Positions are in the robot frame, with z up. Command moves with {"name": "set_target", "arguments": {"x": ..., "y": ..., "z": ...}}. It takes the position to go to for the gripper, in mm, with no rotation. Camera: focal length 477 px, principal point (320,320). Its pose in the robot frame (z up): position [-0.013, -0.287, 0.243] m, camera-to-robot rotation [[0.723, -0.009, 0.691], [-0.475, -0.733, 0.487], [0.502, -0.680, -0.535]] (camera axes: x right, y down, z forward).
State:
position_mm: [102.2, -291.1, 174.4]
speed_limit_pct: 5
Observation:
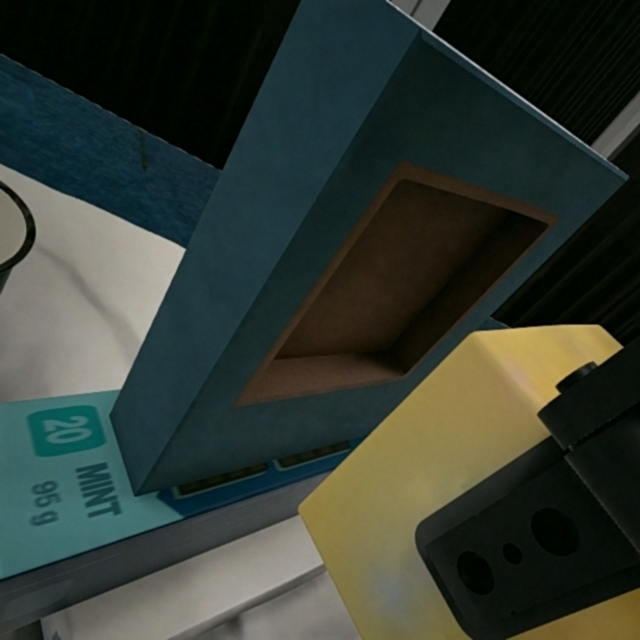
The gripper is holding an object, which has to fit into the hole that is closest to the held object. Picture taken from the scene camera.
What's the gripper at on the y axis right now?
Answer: -291.1
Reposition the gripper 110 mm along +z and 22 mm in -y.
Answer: {"name": "set_target", "arguments": {"x": 102.2, "y": -313.1, "z": 284.4}}
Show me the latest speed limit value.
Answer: 5%
